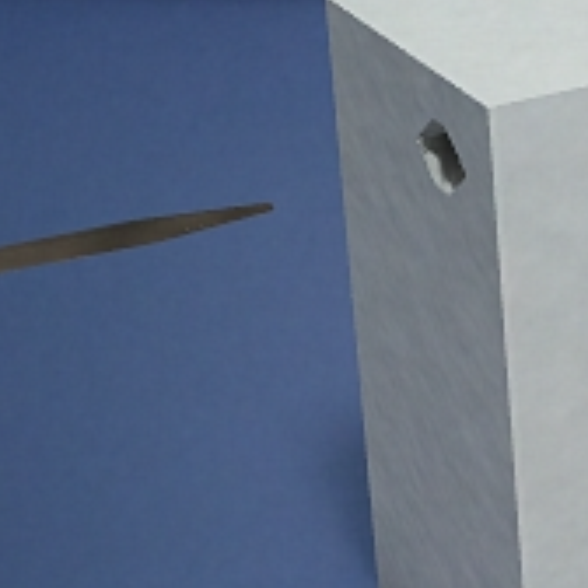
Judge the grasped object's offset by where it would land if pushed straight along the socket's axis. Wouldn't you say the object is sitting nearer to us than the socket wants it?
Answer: Yes
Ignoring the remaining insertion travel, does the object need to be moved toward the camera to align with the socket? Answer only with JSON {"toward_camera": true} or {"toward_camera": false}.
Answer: {"toward_camera": false}
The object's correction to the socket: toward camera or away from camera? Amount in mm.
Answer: Away from camera, 7 mm.
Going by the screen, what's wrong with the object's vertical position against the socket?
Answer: It's low
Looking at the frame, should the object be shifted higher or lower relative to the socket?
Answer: Higher
